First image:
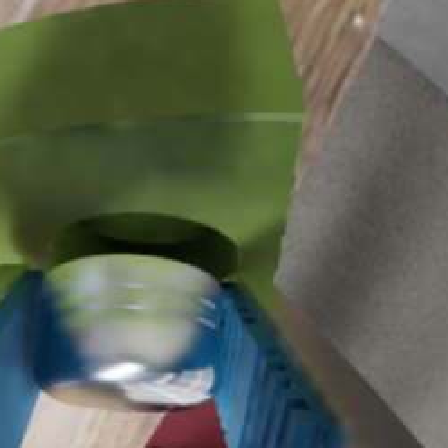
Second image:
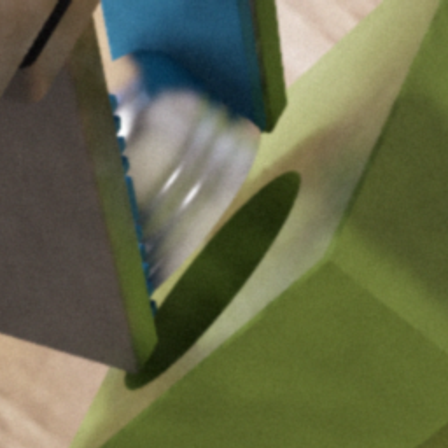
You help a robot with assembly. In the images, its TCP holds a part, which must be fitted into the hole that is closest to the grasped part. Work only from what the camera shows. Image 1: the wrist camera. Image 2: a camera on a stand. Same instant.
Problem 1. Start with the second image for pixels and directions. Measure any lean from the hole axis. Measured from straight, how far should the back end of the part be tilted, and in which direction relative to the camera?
3°, away from the camera
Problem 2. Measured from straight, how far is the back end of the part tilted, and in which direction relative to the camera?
3°, toward the camera
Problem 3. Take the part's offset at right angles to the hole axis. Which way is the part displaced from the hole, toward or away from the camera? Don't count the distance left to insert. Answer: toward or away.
toward
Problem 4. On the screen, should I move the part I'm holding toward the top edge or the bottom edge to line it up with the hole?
bottom
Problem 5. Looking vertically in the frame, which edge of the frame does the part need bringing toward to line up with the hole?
The bottom edge
